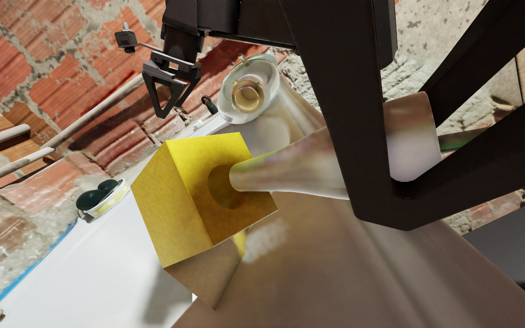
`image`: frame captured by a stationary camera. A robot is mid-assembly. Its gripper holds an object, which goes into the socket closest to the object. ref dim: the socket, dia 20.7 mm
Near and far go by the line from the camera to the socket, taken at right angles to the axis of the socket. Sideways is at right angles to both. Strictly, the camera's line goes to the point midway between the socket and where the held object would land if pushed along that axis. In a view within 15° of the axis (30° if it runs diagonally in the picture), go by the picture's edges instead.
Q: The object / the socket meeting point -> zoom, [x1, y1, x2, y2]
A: [130, 0, 420, 290]
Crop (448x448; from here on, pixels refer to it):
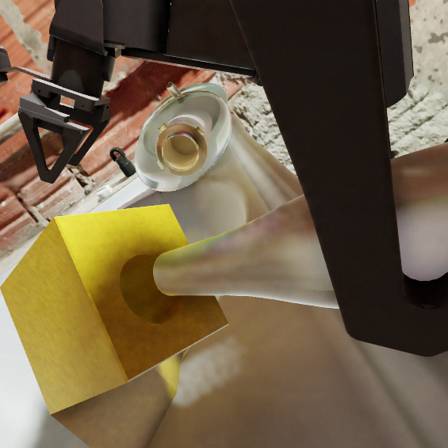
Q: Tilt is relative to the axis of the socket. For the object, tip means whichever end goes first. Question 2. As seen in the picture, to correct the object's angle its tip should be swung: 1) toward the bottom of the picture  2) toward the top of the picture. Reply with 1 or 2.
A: 1
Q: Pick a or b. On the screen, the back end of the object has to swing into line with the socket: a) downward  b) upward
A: b
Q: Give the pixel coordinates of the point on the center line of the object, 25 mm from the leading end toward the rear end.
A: (246, 261)
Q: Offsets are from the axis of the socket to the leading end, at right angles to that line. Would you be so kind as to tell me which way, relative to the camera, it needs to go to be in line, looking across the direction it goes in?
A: Toward the camera
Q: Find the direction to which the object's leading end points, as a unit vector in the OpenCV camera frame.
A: [-0.82, 0.16, 0.56]
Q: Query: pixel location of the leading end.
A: (167, 274)
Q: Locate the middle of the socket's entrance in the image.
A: (153, 287)
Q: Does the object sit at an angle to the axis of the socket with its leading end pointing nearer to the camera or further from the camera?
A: Nearer
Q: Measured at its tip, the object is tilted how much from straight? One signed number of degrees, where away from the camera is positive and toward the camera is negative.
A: -3°
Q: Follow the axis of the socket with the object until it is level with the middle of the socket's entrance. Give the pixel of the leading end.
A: (157, 280)
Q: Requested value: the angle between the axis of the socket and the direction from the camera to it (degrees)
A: 41 degrees
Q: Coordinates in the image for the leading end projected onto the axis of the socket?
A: (162, 281)
